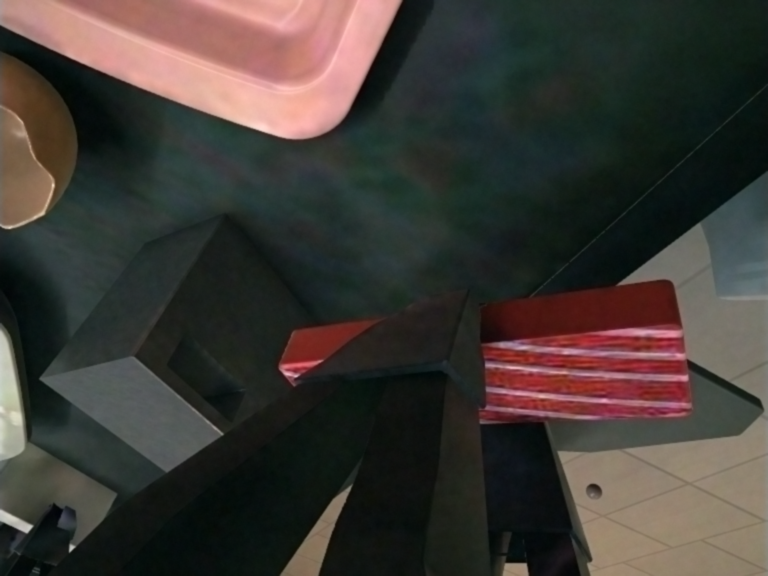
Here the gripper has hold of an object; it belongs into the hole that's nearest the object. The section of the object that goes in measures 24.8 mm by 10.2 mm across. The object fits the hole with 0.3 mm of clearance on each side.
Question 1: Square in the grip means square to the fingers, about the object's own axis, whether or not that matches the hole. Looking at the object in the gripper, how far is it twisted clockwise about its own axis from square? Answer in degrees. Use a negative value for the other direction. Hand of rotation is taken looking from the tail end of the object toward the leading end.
-2
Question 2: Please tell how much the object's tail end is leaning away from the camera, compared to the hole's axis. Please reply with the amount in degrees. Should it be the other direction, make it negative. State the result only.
1
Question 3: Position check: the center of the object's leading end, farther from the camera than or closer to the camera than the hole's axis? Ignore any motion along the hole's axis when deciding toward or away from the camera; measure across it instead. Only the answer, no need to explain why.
Closer
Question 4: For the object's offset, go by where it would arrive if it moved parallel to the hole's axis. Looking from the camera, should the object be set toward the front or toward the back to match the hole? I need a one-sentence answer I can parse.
It should be set toward the back.
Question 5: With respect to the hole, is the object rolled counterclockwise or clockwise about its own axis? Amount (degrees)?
Counterclockwise, 1 degree
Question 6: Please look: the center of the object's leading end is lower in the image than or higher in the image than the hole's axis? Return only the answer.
Lower
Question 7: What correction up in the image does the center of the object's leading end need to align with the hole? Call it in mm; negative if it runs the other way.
5.1
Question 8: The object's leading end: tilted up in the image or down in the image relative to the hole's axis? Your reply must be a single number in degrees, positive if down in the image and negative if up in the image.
-4
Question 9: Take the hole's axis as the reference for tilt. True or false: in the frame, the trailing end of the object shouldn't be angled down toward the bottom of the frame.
True
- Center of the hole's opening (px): (209, 378)
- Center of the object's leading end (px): (311, 381)
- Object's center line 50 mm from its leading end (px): (535, 362)
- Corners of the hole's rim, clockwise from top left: (186, 331), (246, 390), (231, 423), (166, 365)
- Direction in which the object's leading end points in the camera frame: [-0.89, 0.14, 0.44]
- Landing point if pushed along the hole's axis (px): (203, 400)
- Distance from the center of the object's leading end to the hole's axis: 6.0 mm
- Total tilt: 4 degrees
